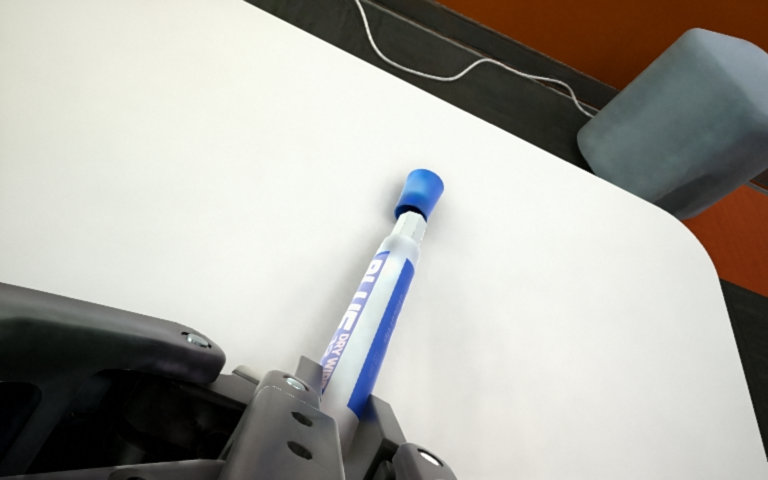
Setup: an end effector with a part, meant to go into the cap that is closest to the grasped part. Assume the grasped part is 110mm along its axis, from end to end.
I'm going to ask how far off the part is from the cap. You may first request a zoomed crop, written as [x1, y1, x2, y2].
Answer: [350, 170, 500, 320]
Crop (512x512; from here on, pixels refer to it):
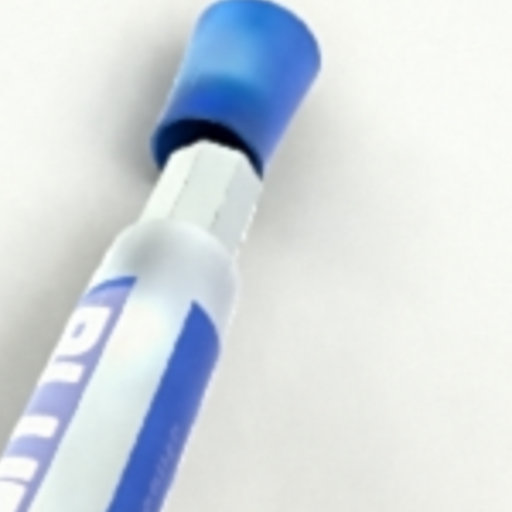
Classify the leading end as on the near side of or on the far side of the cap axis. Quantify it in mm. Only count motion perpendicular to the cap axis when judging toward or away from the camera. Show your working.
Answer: Leading end at (213, 184), cap at (206, 158)
Gap along the axis ≈ 9.2 mm
Pushed straight in, it lands at (234, 136)
Its miss has a component of 32.2 px to the near side
Scale that way ≈ 5.22 px/mm
Offset = 32.2 / 5.22 = 6.2 mm
So: near side, 6.2 mm
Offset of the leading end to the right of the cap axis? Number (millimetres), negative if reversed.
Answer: 2.2
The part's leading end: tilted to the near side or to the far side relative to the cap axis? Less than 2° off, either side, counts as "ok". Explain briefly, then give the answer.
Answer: If it were straight, the part would be seen about 48° from end-on
It's seen about 37° from end-on
Its rear end leans 48 - 37 = 11° to the near side, so its leading end points to the far side
So: far side
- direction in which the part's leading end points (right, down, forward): [0.29, -0.58, 0.76]
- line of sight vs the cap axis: 47°
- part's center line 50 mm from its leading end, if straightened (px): (68, 503)
